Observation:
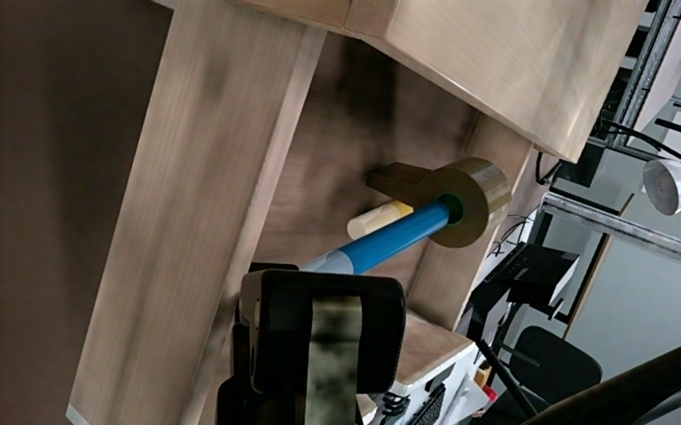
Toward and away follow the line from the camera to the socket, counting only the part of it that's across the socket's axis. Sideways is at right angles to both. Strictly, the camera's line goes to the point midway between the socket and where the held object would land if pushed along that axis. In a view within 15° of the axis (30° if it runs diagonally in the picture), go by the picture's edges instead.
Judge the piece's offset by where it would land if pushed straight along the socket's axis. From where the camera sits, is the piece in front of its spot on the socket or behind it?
behind
